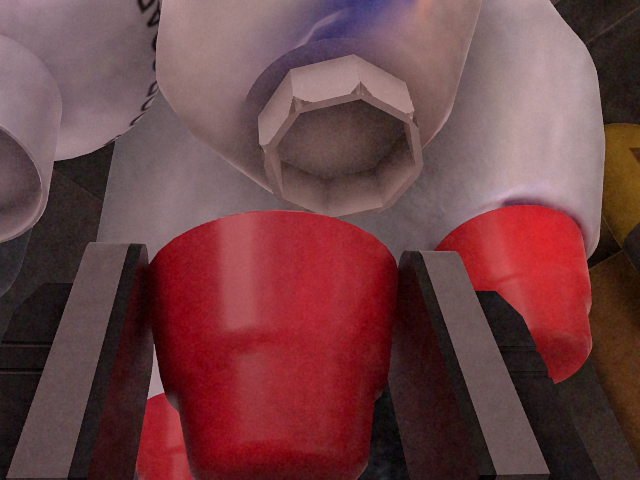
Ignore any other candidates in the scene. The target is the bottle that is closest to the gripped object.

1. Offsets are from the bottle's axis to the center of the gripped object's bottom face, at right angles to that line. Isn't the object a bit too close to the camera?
Yes

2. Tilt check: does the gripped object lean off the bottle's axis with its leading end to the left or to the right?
Right

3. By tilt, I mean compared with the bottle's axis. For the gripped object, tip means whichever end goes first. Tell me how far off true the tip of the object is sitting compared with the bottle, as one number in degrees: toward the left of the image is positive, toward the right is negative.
-2.2°

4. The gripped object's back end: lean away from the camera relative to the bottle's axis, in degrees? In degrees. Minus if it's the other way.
9.4

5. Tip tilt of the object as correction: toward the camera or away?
As correction, the tip should be tilted 9.4° away from the camera.
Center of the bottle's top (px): [344, 163]
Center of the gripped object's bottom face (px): [273, 283]
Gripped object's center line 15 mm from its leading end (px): [276, 382]
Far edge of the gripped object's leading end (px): [287, 341]
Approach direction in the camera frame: [-0.09, -0.70, 0.71]
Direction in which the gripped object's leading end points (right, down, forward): [-0.07, -0.81, 0.59]
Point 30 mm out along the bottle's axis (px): [369, 294]
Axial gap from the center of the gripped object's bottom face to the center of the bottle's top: 28 mm
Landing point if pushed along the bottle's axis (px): [265, 159]
